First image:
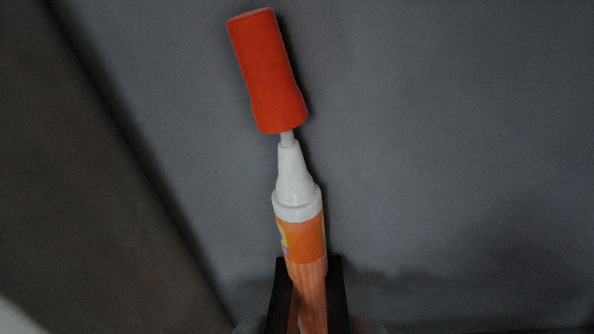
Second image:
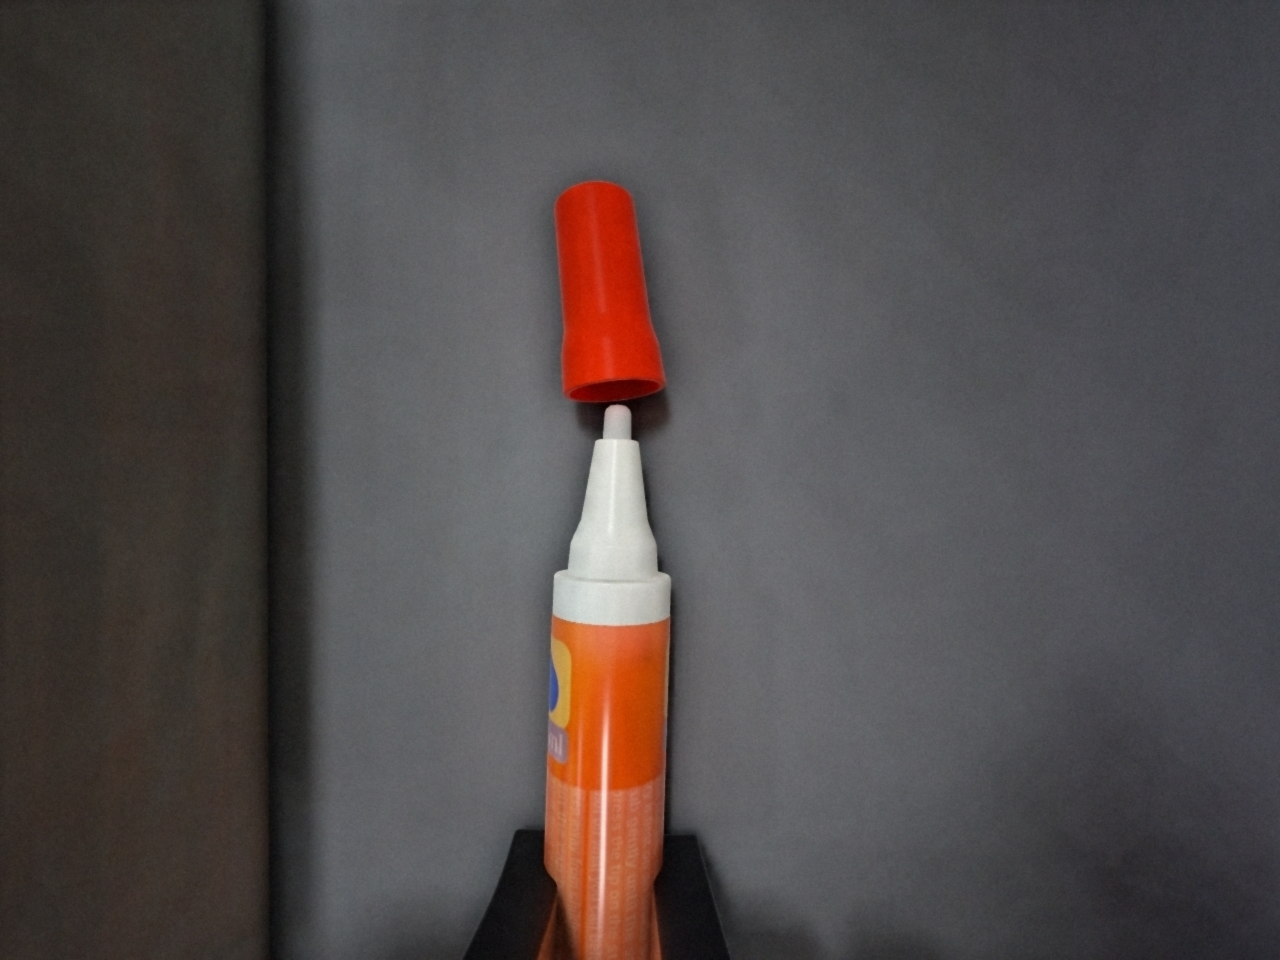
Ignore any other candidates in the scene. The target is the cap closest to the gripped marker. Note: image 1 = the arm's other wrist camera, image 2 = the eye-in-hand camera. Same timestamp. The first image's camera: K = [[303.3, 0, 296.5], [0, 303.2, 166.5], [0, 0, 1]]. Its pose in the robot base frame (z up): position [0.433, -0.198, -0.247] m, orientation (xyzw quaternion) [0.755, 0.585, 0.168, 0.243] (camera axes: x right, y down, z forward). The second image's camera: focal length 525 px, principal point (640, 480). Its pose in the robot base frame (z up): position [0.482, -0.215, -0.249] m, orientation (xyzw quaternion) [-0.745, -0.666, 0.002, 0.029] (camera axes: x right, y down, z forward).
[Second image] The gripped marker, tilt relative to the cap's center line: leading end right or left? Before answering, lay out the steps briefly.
Leading end at (618, 405)
50 mm back along its center line: (606, 772)
If it were straight, that would be at (658, 768)
The difference has a component of 52.6 px left
At about 7.39 px/mm, that's 52.6 / 7.39 = 7.1 mm
Its rear end leans asin(7.1 / 50) = 8° that way, so its leading end points right
=> right
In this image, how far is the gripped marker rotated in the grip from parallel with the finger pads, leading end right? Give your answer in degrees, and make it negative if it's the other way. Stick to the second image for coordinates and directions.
0
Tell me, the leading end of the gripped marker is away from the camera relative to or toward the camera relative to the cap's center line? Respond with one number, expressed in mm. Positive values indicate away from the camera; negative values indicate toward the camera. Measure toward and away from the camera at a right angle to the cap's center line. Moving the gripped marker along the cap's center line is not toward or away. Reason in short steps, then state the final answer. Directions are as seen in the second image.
The second image: leading end at (618, 405), cap at (614, 391)
The first image: leading end at (285, 127), cap at (282, 120)
Let g be the gap along the axis, d the offset away from the second image's camera, and s the offset to the right in the second image
s ≈ 0.2 mm
In the second image it looks 2.1 mm out along the axis: 0.98 g + 0.21 d = 2.1
In the first image it looks 2.1 mm out along the axis: 0.92 g - 0.39 d + 0.09 s = 2.1
Solving: g = 2.2 mm, d = -0.2 mm
=> -0.2
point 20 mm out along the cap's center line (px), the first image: (301, 177)
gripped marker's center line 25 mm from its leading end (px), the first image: (296, 197)
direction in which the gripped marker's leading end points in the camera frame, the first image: [-0.12, -0.83, -0.55]
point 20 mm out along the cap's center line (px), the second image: (630, 532)
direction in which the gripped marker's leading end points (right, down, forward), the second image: [0.03, -1.00, 0.05]
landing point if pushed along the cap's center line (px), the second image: (616, 390)
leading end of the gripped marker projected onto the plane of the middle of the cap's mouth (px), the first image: (283, 120)
